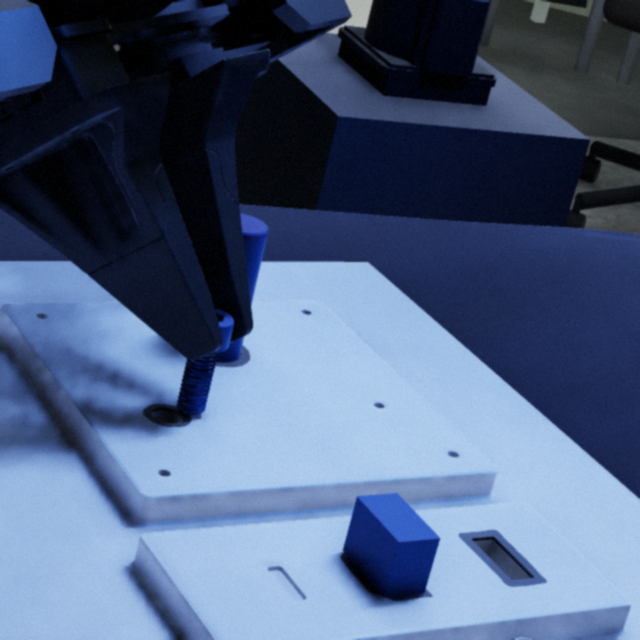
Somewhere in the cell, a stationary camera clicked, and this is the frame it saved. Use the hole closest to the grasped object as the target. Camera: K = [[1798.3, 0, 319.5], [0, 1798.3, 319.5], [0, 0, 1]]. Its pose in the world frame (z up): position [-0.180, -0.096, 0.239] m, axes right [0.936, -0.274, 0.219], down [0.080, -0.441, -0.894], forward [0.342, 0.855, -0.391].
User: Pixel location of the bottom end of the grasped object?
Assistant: [190, 408]
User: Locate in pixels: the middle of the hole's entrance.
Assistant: [167, 415]
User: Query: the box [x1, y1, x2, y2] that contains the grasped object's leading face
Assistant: [176, 401, 205, 415]
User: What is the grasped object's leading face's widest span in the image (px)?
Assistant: 29
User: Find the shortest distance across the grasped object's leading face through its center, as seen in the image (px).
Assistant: 13
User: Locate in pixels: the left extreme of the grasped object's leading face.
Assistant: [176, 405]
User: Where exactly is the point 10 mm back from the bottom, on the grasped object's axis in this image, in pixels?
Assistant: [197, 376]
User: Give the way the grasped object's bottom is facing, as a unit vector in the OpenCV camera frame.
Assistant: [-0.23, 0.89, 0.39]
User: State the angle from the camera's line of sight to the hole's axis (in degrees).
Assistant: 63
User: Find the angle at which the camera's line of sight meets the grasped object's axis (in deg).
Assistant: 64
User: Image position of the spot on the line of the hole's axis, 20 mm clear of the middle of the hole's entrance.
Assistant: [181, 350]
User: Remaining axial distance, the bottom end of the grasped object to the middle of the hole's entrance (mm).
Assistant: 1.1 mm
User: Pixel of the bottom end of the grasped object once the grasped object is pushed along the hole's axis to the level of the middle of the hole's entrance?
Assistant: [189, 411]
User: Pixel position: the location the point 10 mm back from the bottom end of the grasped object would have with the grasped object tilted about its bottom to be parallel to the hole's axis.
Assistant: [197, 376]
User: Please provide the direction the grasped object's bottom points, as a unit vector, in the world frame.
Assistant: [-0.01, 0.00, -1.00]
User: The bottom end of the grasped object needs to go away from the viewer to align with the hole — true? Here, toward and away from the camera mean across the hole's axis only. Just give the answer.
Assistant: no
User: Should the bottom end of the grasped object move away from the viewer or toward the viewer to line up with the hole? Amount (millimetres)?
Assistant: 4.8 mm toward
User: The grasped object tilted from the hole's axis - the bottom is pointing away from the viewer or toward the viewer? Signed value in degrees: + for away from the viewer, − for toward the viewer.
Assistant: 0
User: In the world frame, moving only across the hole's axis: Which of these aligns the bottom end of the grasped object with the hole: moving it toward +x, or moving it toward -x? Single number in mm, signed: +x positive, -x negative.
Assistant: -7.0
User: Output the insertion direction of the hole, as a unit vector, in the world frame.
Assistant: [0.00, 0.00, -1.00]
